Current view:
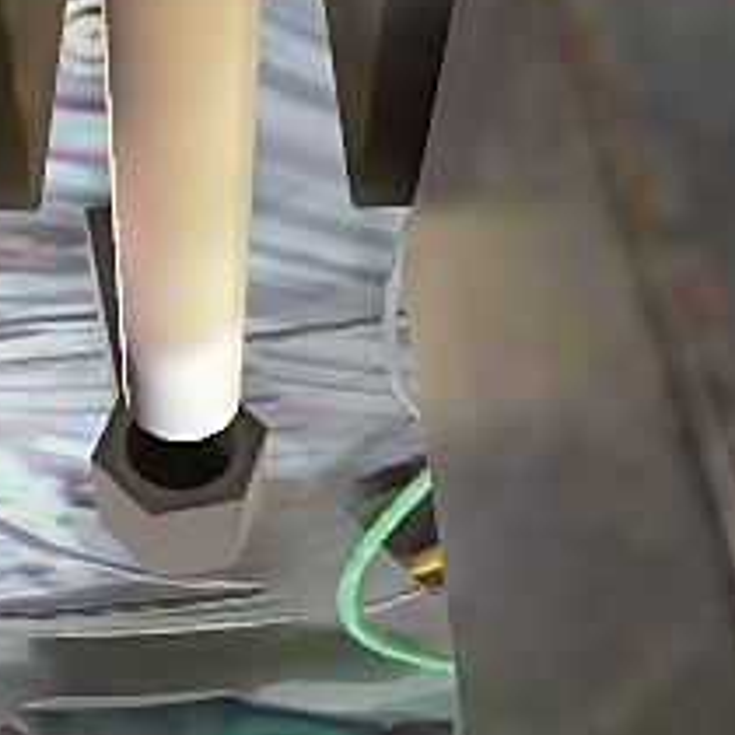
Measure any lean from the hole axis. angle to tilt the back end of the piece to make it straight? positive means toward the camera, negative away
+4°

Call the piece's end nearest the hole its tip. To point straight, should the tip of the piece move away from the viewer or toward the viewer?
away

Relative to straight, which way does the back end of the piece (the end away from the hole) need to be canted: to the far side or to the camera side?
Camera side

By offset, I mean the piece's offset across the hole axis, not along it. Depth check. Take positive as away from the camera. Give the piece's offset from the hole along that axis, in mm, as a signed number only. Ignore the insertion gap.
-1.5
